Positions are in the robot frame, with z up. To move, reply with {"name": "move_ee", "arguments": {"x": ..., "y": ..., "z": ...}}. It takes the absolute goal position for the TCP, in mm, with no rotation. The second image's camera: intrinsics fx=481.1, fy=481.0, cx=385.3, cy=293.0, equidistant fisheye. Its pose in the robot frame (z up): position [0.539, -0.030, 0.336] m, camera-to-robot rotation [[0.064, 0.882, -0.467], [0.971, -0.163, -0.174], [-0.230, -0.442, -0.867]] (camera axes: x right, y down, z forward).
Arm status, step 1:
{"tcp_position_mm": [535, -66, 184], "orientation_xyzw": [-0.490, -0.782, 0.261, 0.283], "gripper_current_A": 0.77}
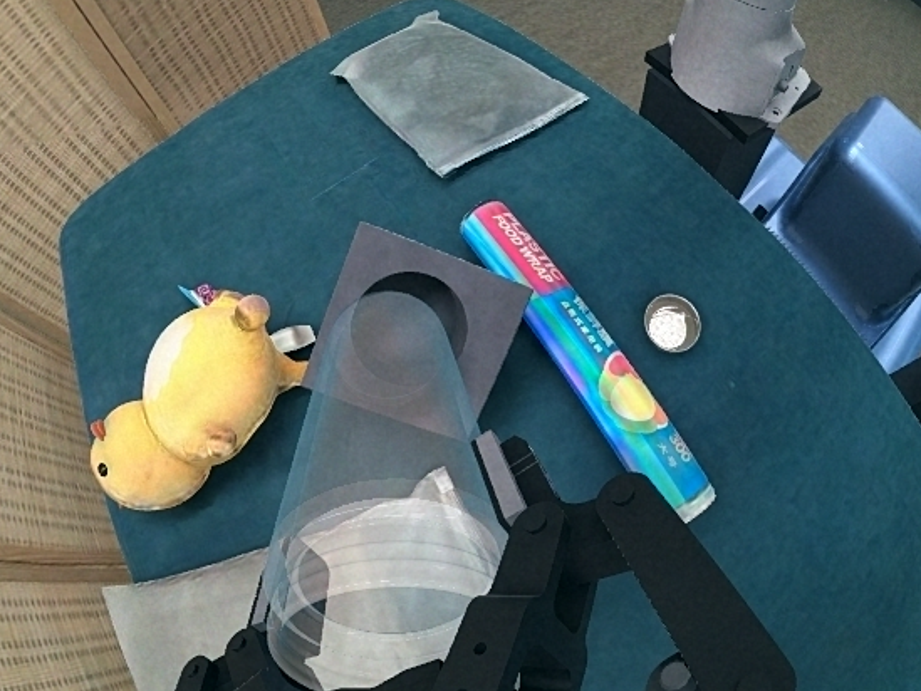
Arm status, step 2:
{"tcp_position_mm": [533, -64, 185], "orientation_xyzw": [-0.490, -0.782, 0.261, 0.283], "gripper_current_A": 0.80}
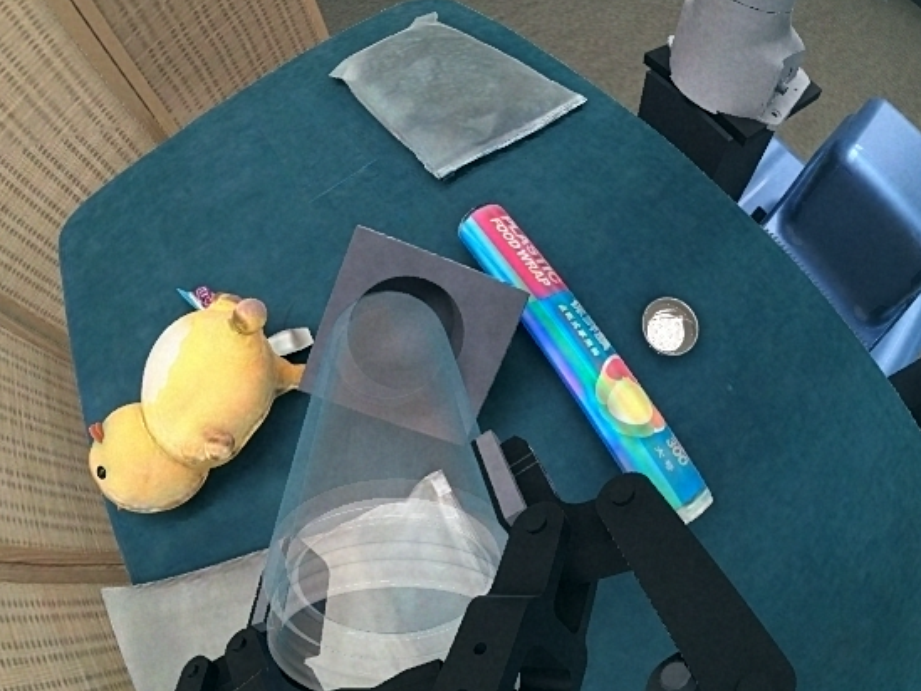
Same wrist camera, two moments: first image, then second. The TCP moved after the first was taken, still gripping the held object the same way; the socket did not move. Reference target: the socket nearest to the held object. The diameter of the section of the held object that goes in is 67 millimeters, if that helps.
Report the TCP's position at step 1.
[535, -66, 184]

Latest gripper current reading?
0.80 A

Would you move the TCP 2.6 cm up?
{"name": "move_ee", "arguments": {"x": 533, "y": -64, "z": 211}}
